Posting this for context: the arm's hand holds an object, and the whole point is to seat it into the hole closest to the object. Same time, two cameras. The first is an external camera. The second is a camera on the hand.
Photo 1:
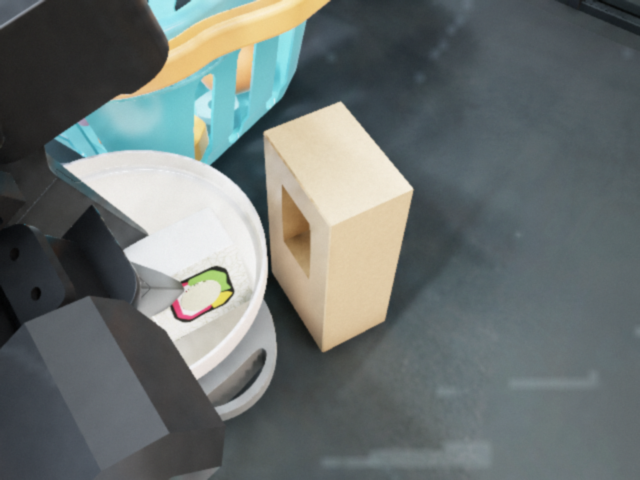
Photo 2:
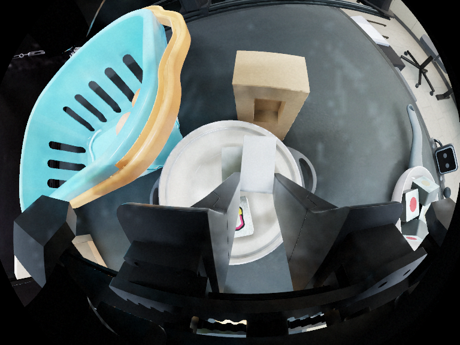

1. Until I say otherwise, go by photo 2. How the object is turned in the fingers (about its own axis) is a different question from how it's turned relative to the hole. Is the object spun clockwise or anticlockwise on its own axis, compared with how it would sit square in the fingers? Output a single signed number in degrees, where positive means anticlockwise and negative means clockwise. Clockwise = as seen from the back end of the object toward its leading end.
9

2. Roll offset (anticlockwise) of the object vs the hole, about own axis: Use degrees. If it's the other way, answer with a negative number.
6

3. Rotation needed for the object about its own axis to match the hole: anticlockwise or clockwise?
Clockwise

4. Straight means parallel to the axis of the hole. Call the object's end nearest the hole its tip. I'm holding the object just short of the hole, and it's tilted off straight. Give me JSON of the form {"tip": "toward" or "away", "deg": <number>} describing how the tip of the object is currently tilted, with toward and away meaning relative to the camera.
{"tip": "toward", "deg": 6}

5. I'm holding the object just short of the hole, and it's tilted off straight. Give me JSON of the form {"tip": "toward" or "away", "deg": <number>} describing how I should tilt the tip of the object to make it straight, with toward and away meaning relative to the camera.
{"tip": "away", "deg": 6}

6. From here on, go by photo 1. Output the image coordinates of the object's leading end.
[233, 252]

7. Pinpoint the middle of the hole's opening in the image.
[295, 233]

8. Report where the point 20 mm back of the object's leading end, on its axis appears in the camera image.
[186, 277]

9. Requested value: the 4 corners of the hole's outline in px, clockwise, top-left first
[281, 182], [311, 226], [309, 281], [283, 240]

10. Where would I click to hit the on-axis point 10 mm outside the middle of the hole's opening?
[273, 243]

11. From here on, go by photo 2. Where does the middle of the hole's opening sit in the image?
[267, 112]

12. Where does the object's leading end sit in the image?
[261, 141]

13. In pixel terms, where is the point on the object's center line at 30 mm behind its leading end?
[258, 182]

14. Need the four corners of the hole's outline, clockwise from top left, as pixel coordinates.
[253, 98], [286, 101], [278, 123], [252, 121]

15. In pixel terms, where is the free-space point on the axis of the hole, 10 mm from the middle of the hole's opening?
[267, 123]

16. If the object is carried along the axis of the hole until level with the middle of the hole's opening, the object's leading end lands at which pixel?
[262, 112]

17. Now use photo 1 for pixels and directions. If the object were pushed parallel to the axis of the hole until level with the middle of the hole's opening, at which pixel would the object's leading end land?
[291, 227]

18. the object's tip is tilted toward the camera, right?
yes
